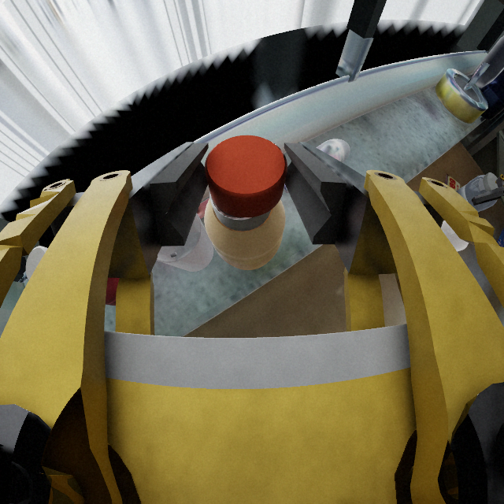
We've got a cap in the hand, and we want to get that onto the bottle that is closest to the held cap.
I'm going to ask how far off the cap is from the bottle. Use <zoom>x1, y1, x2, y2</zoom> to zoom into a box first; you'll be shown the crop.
<zoom>190, 110, 340, 260</zoom>
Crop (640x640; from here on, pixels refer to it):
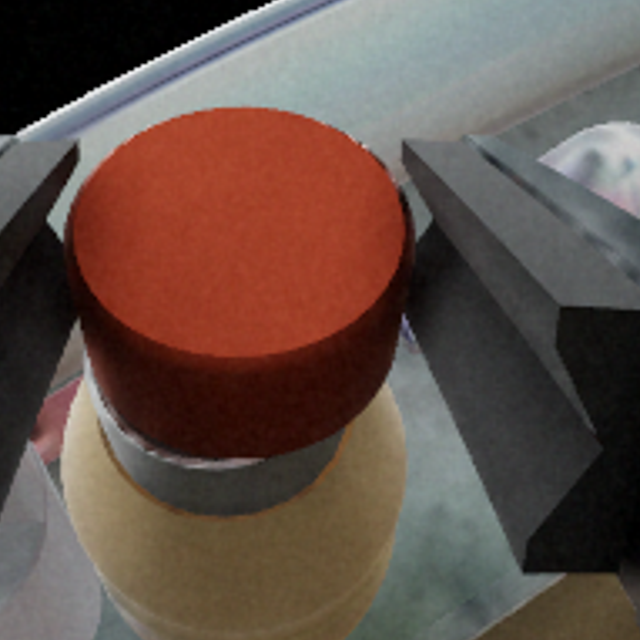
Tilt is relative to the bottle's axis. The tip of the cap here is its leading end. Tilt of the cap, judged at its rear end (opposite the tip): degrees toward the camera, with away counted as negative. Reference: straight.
-8°
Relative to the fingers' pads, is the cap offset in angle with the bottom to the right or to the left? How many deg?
1° right
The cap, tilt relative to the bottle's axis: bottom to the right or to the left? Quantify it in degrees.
1° left
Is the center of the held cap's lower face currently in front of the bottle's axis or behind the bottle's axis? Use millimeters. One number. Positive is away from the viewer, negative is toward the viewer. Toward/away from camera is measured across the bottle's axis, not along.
+1.5
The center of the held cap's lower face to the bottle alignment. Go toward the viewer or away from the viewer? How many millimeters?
1.5 mm toward
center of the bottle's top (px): [218, 344]
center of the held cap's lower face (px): [241, 320]
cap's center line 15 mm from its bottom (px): [239, 246]
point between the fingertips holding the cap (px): [240, 213]
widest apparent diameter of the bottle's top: 276 px
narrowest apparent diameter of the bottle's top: 246 px
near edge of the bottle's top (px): [230, 475]
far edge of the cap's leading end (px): [229, 203]
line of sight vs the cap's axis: 35°
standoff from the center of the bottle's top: 3.4 mm
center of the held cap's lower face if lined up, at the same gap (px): [217, 333]
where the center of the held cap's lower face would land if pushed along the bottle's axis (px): [242, 332]
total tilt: 8°
